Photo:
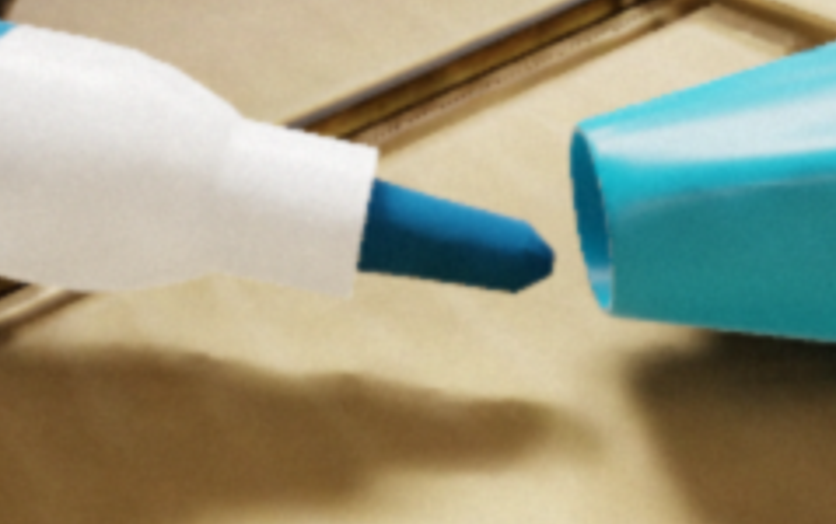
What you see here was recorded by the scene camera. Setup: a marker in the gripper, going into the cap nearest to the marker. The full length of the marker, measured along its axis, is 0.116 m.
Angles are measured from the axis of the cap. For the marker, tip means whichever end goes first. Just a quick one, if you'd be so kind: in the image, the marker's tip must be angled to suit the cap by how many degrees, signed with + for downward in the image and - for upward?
-18°
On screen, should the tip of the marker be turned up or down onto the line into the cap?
up
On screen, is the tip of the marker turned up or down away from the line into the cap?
down
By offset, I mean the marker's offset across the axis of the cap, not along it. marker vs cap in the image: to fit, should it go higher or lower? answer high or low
high
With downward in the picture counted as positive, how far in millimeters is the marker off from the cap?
+3 mm
